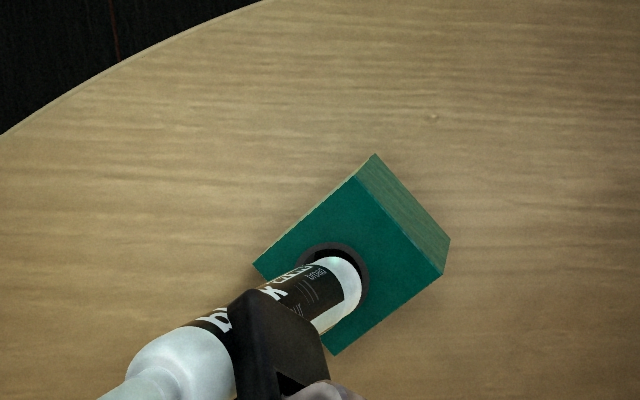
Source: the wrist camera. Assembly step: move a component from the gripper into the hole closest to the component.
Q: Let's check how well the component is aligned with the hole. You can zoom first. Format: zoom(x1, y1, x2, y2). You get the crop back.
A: zoom(250, 190, 450, 390)
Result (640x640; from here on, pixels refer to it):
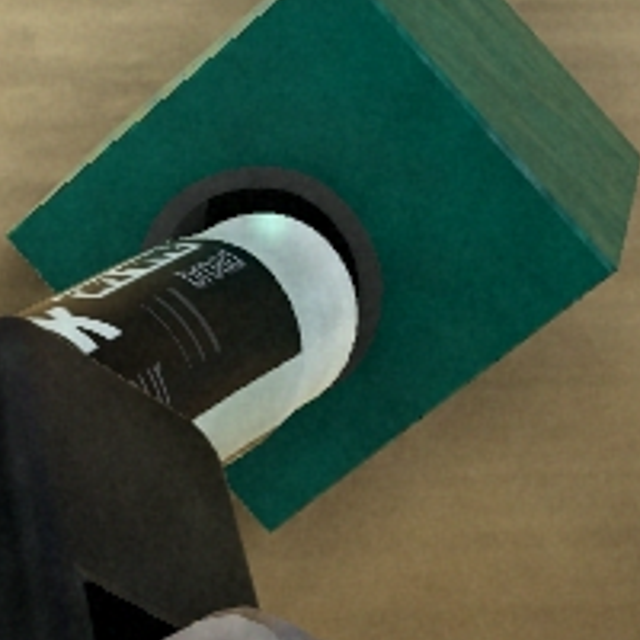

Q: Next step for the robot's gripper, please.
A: Swing the component's rear end 6 degrees right and 9 degrees down in the image, pivoting on its leading end. Move the component 2.9 mm left and 1.5 mm down in the image. Then guide it straight in.

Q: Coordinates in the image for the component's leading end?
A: [261, 309]

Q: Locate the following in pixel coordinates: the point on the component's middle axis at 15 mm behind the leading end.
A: [205, 342]

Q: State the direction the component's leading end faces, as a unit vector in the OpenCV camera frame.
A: [0.33, -0.07, 0.94]

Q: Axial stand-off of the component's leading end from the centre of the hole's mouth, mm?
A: 9.8 mm

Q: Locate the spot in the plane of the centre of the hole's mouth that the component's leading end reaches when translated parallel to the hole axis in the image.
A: [284, 272]

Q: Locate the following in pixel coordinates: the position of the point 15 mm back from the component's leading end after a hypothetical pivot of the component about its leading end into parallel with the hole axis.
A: [221, 372]
